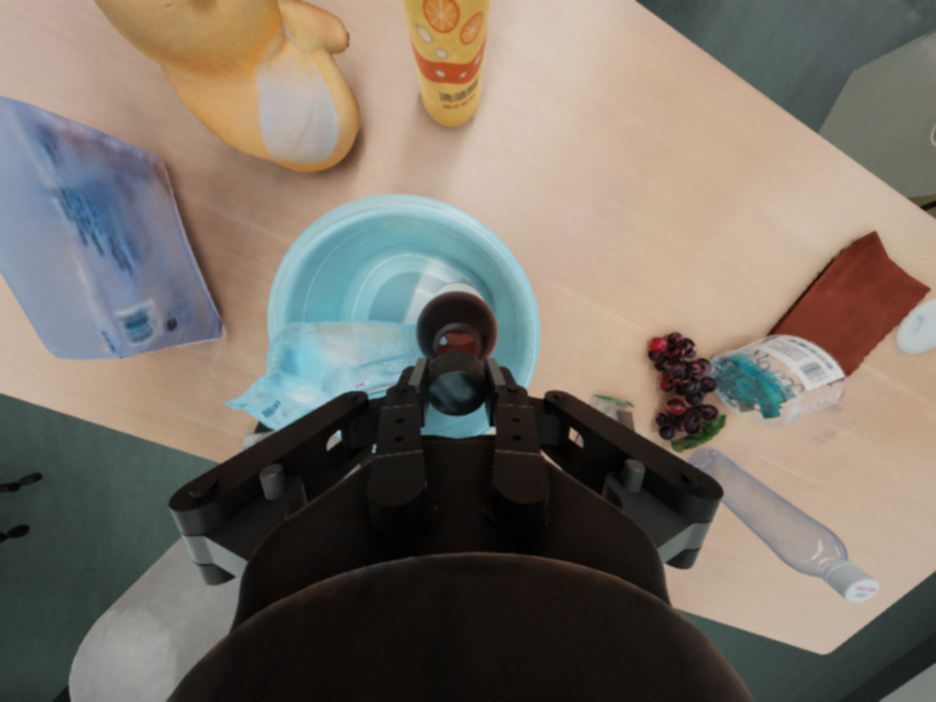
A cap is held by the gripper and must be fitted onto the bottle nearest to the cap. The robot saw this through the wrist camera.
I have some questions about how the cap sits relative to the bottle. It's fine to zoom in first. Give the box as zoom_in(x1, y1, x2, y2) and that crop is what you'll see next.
zoom_in(390, 300, 520, 430)
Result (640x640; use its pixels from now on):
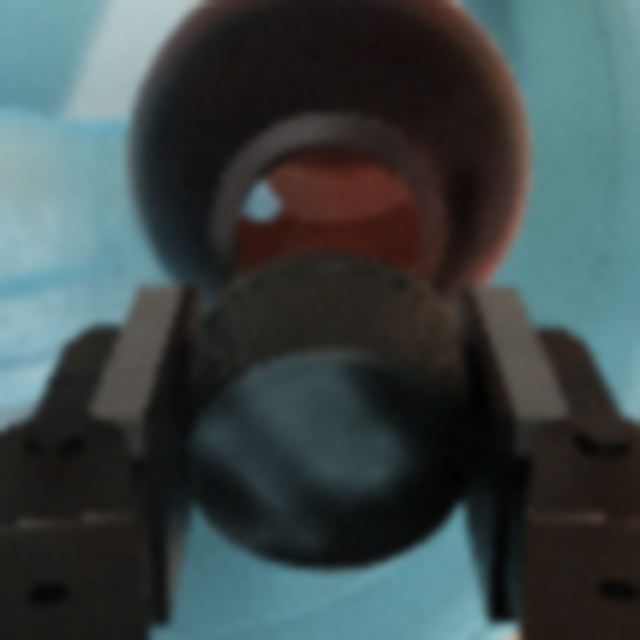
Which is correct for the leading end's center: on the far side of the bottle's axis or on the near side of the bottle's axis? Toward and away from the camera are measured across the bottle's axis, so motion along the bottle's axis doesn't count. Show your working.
Leading end at (329, 367), bottle at (329, 230)
Gap along the axis ≈ 36.1 mm
Pushed straight on, it lands at (330, 266)
Its miss has a component of 36.6 px to the far side
Scale that way ≈ 6.97 px/mm
Offset = 36.6 / 6.97 = 5.3 mm
Answer: far side
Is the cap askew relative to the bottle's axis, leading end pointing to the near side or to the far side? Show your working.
Leading end at (329, 367)
10 mm back along its center line: (329, 423)
If it were straight, that would be at (328, 404)
The difference has a component of 20.7 px to the far side
At about 8.7 px/mm, that's 20.7 / 8.7 = 2.4 mm
Its tail end leans asin(2.4 / 10) = 14° that way, so its leading end points to the near side
Answer: near side
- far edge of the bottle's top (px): (327, 340)
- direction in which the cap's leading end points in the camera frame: [-0.03, -0.52, 0.85]
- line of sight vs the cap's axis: 36°
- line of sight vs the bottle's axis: 17°
